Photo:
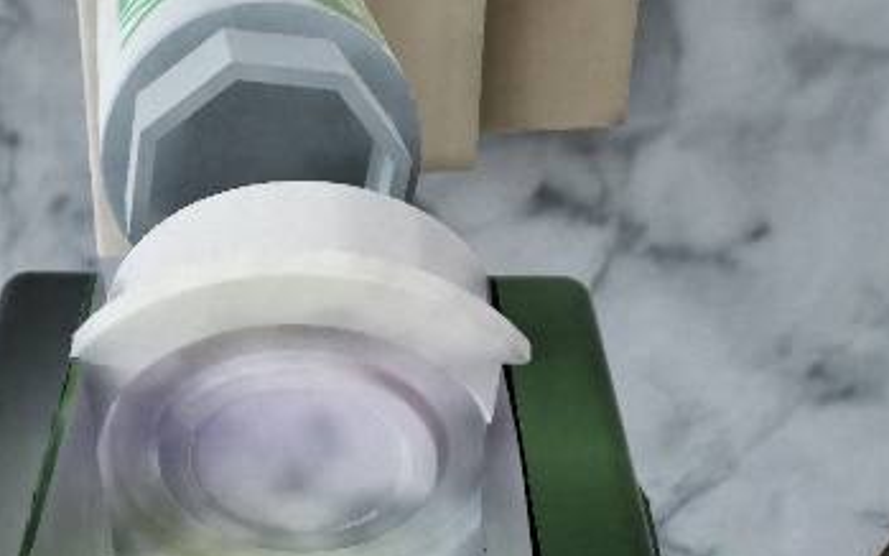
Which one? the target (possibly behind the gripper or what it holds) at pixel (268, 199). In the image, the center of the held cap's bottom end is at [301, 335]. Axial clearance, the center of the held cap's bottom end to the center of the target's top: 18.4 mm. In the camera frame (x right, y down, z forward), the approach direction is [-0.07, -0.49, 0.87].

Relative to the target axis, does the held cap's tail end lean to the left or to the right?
left

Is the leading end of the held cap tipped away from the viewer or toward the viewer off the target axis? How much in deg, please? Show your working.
If it were straight, the held cap would be seen about 28° from end-on
It's seen about 43° from end-on
Its tail end leans 43 - 28 = 15° away from the viewer, so its leading end points toward the viewer
Answer: toward, 15°

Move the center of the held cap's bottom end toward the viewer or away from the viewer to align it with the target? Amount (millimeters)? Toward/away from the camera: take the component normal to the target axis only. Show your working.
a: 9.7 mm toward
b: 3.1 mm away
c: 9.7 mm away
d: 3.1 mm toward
Leading end at [301, 335], target at [268, 199]
Gap along the axis ≈ 18.4 mm
Pushed straight on, it lands at [275, 233]
Its miss has a component of 35.2 px away from the viewer
Scale that way ≈ 11.33 px/mm
Offset = 35.2 / 11.33 = 3.1 mm
Answer: d

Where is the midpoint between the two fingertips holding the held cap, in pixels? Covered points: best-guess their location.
[301, 379]

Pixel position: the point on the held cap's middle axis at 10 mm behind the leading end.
[298, 437]

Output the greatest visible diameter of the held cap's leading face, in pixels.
398 px

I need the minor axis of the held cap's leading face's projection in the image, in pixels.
292 px

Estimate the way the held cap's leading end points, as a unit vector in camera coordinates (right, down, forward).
[0.06, -0.72, 0.69]

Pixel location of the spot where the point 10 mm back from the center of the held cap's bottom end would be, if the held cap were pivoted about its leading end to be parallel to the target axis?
[319, 403]

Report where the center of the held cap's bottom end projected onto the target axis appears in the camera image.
[293, 297]
